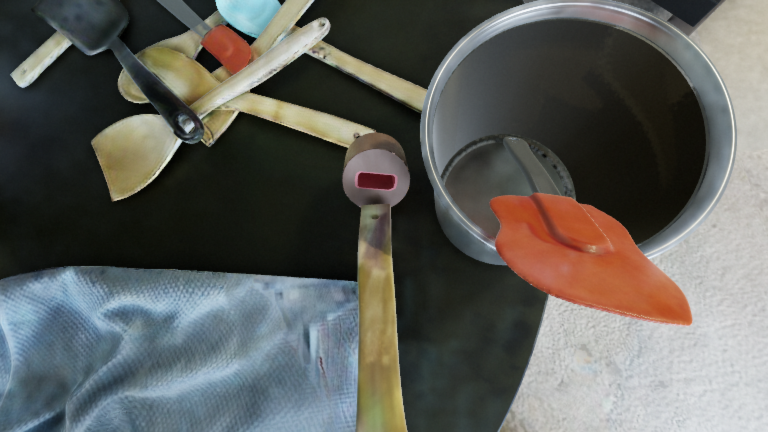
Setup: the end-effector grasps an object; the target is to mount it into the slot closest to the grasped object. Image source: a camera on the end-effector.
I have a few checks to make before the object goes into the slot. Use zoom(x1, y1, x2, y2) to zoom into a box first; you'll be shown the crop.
zoom(310, 120, 470, 280)
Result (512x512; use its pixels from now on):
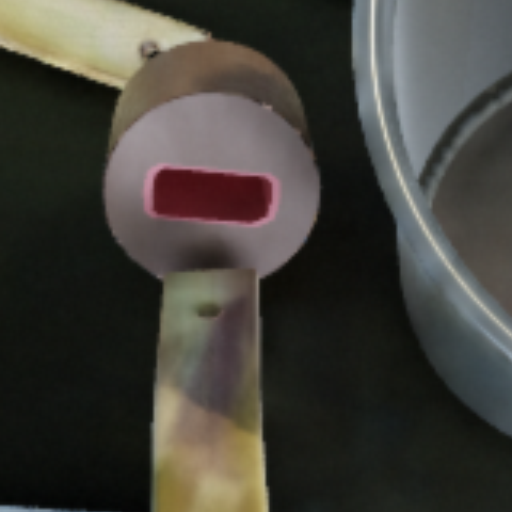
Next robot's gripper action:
Turn the object 9.8° clockwise, as seen from its rear end. Shift the object 20.2 mm nearer to the camera. Then push it straight in.
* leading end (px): [211, 278]
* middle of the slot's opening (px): [211, 196]
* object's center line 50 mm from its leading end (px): [213, 394]
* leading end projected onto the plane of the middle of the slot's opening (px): [210, 268]
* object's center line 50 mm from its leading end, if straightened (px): [214, 395]
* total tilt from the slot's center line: 0.4°
